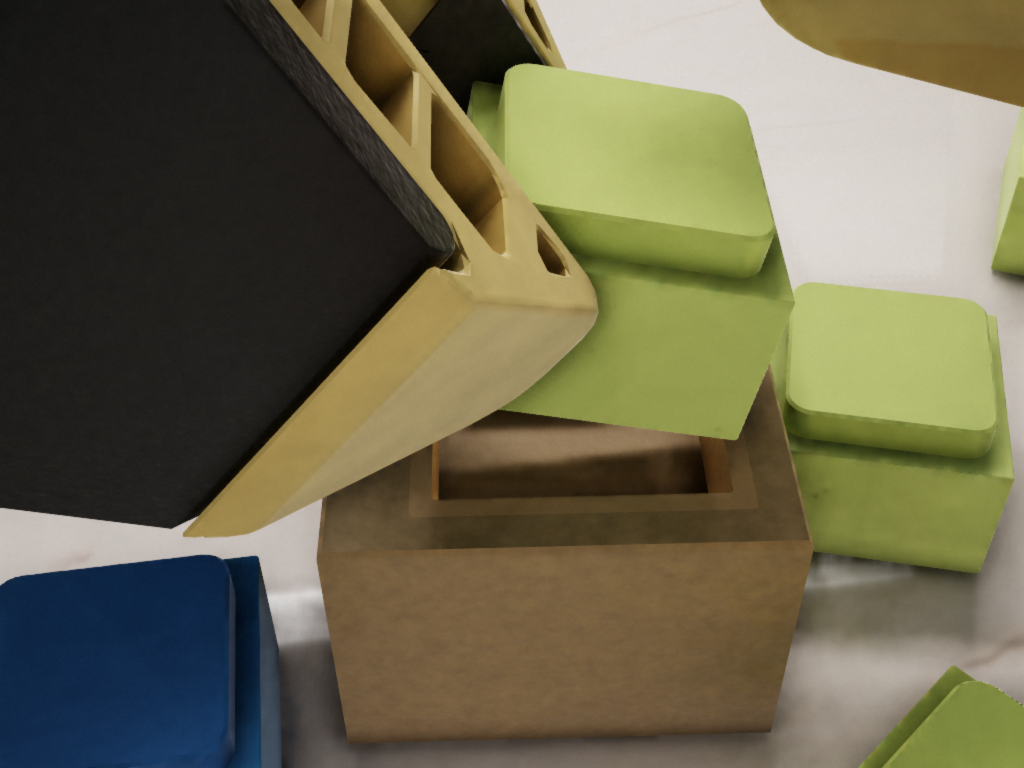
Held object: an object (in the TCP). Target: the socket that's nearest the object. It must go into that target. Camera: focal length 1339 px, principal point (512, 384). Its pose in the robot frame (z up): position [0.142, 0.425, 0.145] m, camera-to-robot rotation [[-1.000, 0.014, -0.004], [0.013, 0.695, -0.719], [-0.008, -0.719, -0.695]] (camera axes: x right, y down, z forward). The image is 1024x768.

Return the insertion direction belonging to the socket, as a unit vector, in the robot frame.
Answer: [0.00, 0.00, -1.00]
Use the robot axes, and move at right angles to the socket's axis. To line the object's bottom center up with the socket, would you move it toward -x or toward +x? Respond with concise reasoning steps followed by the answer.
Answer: Move to the right ≈ -0.7 mm, along [-1.00, 0.07, 0.00]
Move further from the camera ≈ -1.8 mm, along [-0.07, -1.00, 0.00]
x: -0.7 × -1.0 + -1.8 × -0.07 = 0.8 mm
=> +x
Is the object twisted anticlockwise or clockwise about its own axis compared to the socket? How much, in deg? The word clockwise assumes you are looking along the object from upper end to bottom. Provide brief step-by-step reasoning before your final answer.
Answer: Across its bottom, its midline runs from (442, 303) to (719, 342)
Matched to the socket, that would run from (442, 305) to (719, 340)
So it's rolled about 1° clockwise
=> 1 degree clockwise
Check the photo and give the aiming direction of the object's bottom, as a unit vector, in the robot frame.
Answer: [0.19, 0.02, -0.98]
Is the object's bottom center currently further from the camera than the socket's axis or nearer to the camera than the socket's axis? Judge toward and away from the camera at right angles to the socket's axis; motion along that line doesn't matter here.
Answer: Further
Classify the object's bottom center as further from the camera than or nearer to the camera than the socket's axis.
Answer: Further
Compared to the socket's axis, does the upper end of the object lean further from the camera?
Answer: Yes
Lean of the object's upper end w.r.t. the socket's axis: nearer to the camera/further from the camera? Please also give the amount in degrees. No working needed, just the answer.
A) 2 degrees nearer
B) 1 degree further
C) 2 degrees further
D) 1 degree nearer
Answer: C
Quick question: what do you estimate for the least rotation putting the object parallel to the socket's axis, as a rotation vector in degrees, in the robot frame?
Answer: [-1, 11, 0]
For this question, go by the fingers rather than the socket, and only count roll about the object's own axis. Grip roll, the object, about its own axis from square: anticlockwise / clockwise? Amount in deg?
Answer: 1 degree clockwise
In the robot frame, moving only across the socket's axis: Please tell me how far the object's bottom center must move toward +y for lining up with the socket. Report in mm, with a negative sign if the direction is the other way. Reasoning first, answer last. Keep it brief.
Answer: Move to the right ≈ -0.7 mm, along [-1.00, 0.07, 0.00]
Move further from the camera ≈ -1.8 mm, along [-0.07, -1.00, 0.00]
y: -0.7 × 0.07 + -1.8 × -1.0 = 1.8 mm
=> 1.8
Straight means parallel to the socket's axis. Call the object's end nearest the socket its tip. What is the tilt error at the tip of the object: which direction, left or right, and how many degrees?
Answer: Left, 11°
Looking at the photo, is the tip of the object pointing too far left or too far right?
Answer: It's pointing too far left.
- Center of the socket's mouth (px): (573, 390)
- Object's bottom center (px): (582, 323)
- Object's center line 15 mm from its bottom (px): (614, 215)
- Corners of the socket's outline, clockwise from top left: (435, 302), (696, 296), (733, 492), (431, 499)
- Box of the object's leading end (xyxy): [437, 218, 737, 442]
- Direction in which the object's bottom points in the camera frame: [-0.18, 0.72, 0.67]
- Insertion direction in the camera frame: [0.01, 0.72, 0.69]
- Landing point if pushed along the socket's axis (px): (580, 379)
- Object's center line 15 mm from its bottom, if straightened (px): (587, 215)
